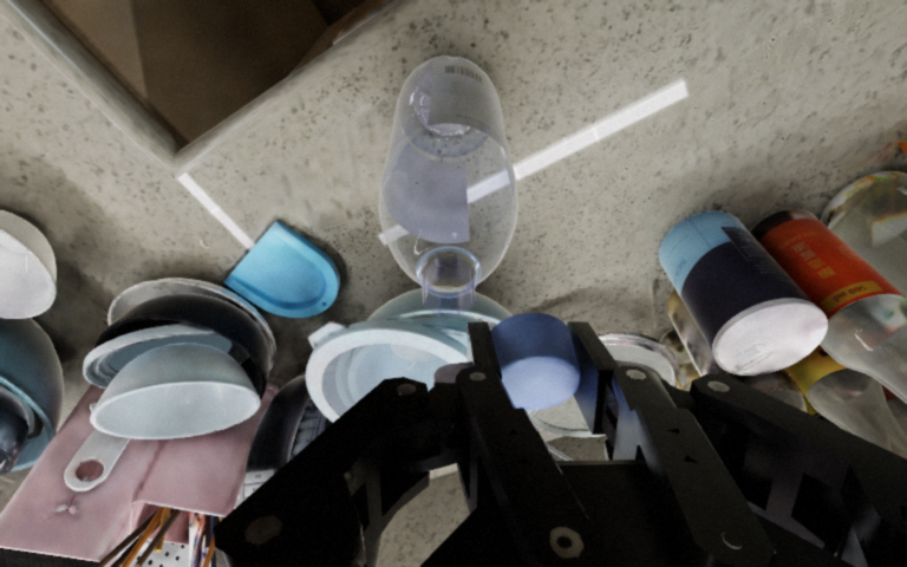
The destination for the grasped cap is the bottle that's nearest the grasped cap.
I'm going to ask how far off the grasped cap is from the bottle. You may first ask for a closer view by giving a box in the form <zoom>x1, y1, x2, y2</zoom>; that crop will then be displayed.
<zoom>390, 110, 740, 460</zoom>
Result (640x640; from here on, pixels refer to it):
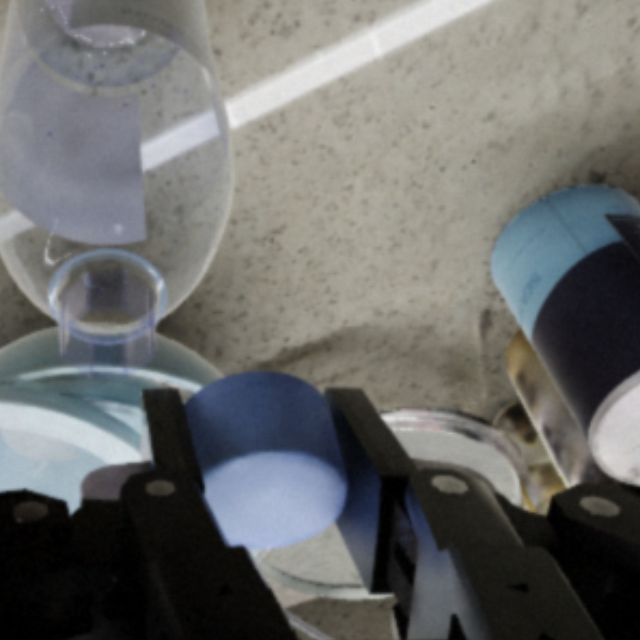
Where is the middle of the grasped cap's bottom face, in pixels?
[252, 426]
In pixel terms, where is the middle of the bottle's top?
[107, 343]
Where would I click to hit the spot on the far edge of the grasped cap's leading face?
[252, 475]
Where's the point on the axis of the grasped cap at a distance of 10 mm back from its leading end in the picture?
[259, 466]
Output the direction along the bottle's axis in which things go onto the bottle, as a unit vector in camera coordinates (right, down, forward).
[-0.01, -0.64, 0.77]
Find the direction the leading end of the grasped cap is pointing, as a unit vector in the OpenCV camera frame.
[-0.01, -0.65, 0.76]
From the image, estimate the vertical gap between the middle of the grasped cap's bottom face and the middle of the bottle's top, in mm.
41.1
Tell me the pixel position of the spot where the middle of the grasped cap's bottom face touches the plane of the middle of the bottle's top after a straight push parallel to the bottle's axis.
[229, 295]
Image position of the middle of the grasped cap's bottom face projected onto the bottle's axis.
[108, 476]
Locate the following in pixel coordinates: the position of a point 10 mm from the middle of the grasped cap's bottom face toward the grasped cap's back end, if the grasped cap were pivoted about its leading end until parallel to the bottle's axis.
[259, 465]
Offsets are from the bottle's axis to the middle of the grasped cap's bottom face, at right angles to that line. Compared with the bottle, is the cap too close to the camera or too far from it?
Too close
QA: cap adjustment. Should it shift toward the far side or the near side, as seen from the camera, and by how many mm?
Far side, 11.6 mm
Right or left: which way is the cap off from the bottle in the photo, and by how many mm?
Right, 29.4 mm
